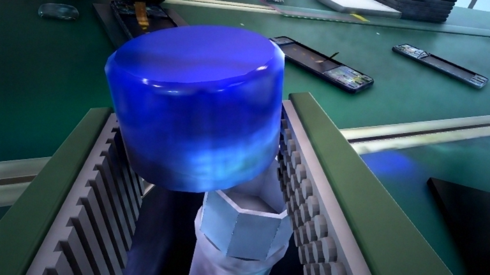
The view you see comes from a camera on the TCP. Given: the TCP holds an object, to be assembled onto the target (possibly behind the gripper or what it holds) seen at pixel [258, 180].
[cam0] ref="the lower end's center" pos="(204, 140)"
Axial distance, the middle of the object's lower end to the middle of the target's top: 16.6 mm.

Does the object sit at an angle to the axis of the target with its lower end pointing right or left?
Right
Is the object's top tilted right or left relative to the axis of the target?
Left
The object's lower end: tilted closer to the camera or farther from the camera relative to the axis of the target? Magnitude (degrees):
2° farther
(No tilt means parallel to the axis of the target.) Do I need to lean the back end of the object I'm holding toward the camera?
No.
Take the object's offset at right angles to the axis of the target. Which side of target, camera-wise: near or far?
Near.
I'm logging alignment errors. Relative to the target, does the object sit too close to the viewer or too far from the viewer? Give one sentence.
It sits too close to the viewer.
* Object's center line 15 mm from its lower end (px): (199, 80)
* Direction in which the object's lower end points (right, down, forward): [0.01, 0.82, 0.57]
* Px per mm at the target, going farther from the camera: 2.3
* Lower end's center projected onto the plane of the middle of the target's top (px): (194, 192)
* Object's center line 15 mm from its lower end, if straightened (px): (216, 81)
